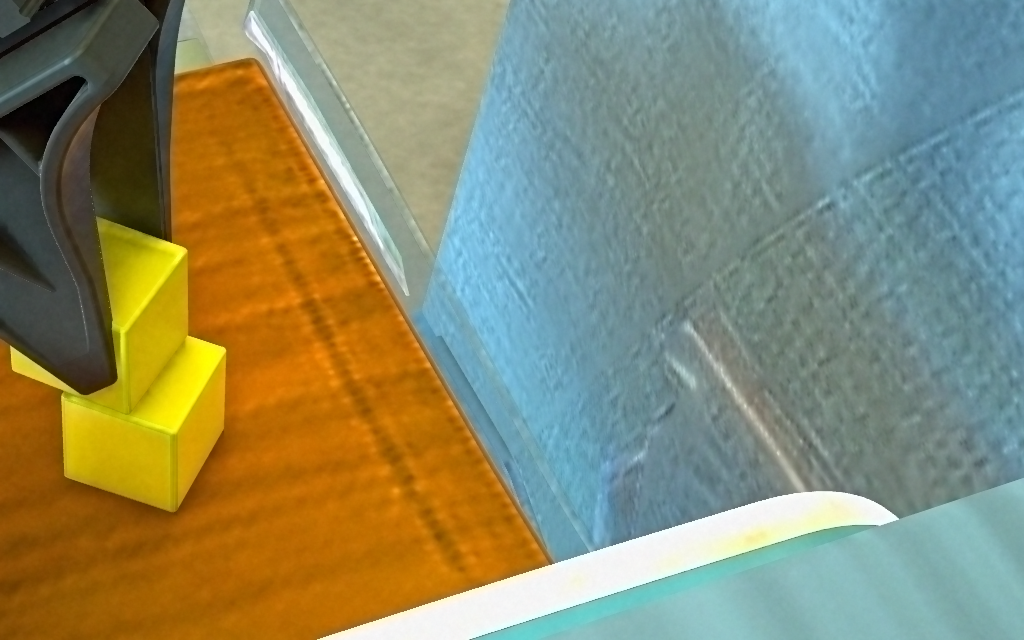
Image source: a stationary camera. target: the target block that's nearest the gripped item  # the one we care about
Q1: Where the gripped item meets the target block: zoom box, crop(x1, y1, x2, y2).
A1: crop(0, 250, 340, 590)
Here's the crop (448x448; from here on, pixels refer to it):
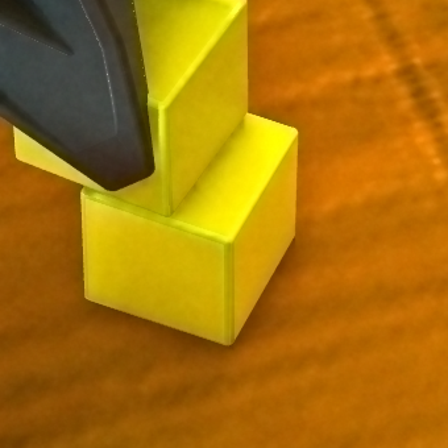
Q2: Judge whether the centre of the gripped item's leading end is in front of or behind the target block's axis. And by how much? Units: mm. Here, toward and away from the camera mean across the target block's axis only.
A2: 5.2 mm behind
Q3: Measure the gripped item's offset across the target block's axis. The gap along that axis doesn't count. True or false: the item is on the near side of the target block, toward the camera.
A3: False
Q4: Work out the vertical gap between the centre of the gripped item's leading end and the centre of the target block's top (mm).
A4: 1.0
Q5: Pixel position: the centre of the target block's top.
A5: (190, 159)
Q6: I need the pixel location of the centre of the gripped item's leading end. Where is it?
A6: (133, 135)
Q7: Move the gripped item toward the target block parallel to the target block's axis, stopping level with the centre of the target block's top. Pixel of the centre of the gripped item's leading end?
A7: (133, 139)
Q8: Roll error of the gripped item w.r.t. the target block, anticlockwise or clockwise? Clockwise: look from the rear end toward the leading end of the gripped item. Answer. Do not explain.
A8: Clockwise
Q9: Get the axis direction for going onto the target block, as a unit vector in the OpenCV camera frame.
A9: [-0.10, 0.69, 0.72]
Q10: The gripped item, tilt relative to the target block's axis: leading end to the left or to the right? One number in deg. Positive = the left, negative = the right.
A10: -0.7
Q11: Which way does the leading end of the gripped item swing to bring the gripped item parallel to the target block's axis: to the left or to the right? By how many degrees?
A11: 0.7 degrees left
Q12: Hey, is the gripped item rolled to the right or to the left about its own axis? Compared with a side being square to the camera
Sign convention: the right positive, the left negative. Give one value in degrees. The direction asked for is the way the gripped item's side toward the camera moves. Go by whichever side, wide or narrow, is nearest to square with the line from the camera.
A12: -31.6
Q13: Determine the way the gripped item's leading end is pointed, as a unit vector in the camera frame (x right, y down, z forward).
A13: [-0.09, 0.67, 0.74]
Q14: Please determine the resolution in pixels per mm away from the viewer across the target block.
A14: 4.2
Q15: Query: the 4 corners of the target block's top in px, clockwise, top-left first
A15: (151, 78), (301, 126), (231, 243), (76, 192)
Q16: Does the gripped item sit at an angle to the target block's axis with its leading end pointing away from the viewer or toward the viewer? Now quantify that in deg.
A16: 1.2 degrees away
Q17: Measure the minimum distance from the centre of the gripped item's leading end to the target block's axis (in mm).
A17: 11.1
